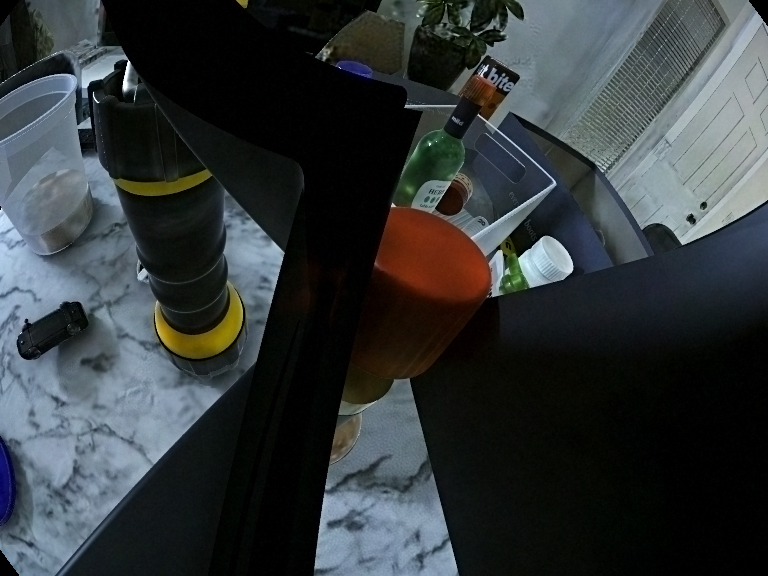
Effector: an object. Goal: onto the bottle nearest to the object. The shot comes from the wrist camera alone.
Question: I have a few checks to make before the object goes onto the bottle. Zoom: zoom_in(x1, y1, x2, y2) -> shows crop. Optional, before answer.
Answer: zoom_in(290, 200, 520, 430)
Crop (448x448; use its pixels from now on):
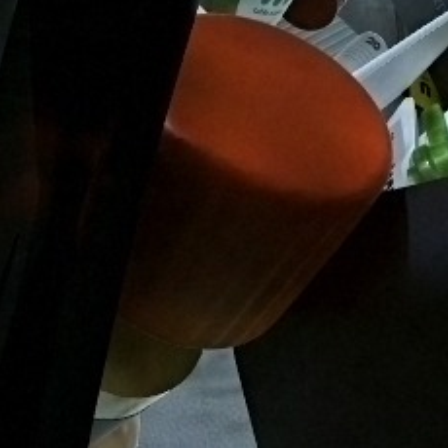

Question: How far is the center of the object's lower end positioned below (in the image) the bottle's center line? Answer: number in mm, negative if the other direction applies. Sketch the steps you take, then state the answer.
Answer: Bottom at [187, 249], bottle at [131, 320]
Gap along the axis ≈ 18.7 mm
Pushed straight on, it lands at [135, 310]
Its miss has a component of 10.6 px toward the top of the picture
Scale that way ≈ 7.21 px/mm
Offset = 10.6 / 7.21 = 1.5 mm
So: -1.5

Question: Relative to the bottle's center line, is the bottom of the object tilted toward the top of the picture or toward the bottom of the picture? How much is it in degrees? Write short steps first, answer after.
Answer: Bottom at [187, 249]
20 mm back along its center line: [268, 108]
If it were straight, that would be at [277, 140]
The difference has a component of 34.0 px toward the top of the picture
At about 9.7 px/mm, that's 34.0 / 9.7 = 3.5 mm
Its tail end leans asin(3.5 / 20) = 10° that way, so its bottom points toward the bottom of the picture
So: 10° down
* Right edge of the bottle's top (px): [206, 330]
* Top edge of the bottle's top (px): [134, 249]
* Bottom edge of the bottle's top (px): [128, 398]
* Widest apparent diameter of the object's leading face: 226 px
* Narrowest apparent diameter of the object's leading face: 170 px
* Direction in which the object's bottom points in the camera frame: [-0.33, 0.67, 0.67]
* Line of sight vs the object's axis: 42°
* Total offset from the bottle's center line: 1.6 mm
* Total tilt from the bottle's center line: 10°
